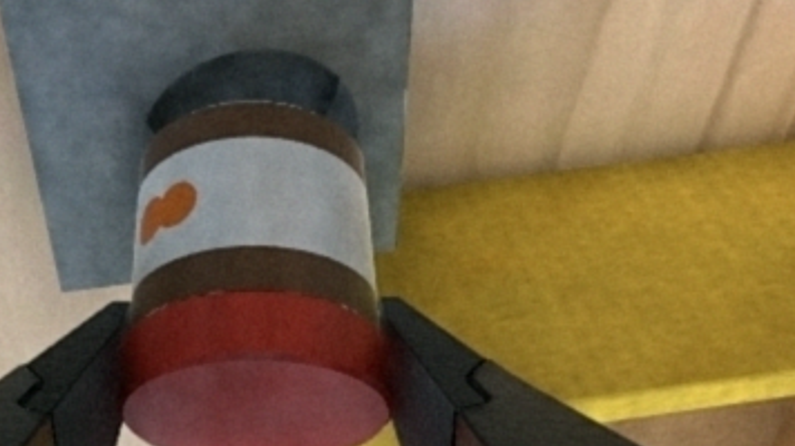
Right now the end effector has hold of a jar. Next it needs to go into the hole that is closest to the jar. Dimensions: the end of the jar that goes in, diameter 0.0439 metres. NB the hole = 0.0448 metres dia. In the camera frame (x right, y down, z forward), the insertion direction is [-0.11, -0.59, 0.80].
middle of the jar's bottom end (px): (251,163)
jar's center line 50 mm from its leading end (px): (254,406)
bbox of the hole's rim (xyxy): [142, 49, 358, 217]
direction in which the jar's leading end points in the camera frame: [0.02, -0.76, 0.65]
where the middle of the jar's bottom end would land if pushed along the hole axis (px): (246,138)
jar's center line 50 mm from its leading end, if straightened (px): (297,369)
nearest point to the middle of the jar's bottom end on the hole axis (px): (256,163)
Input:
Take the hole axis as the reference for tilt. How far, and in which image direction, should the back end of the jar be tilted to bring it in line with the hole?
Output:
10° to the right
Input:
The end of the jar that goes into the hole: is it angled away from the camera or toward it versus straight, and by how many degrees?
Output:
Toward the camera, 11°
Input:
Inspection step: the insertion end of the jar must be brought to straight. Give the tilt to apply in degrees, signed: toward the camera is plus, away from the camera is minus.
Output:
-11°
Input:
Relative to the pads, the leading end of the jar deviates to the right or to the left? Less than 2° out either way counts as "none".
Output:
none
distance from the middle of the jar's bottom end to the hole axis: 1.1 mm
